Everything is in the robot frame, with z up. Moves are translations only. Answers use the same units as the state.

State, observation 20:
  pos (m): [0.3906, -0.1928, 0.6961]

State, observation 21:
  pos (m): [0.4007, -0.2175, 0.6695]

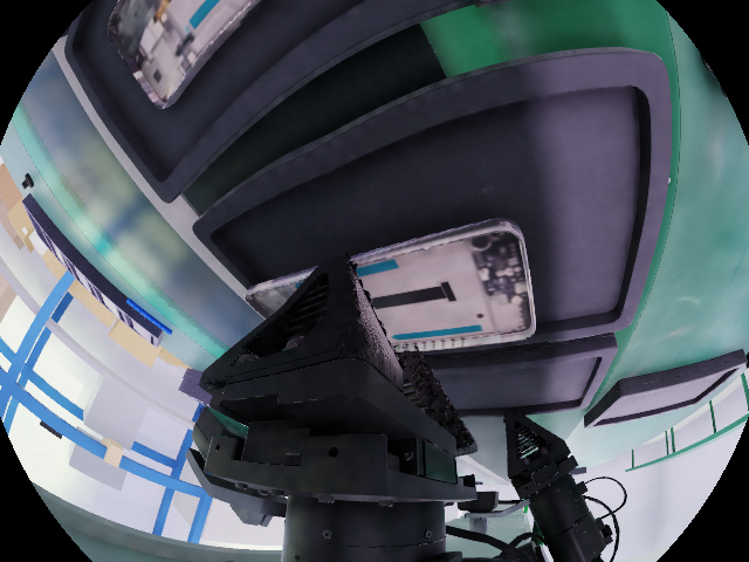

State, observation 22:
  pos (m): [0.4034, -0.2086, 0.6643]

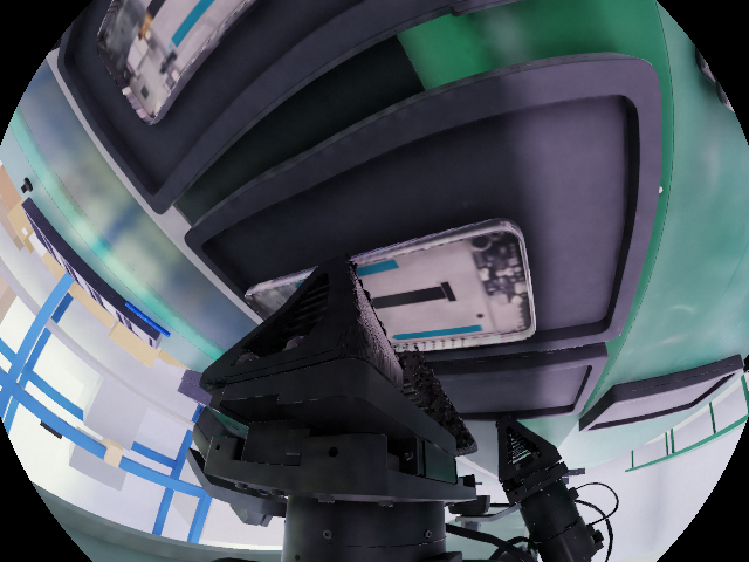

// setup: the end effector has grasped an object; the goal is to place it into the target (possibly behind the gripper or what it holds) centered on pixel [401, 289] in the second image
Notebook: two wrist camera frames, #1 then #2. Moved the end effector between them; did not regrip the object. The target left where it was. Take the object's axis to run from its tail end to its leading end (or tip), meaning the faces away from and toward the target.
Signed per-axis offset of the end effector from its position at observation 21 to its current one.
[0.0027, 0.0089, -0.0052]
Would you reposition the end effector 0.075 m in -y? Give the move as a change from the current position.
[0.0000, -0.0750, 0.0000]
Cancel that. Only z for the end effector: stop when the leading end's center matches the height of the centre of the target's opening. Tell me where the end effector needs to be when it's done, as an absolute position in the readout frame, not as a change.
[0.4034, -0.2086, 0.6625]
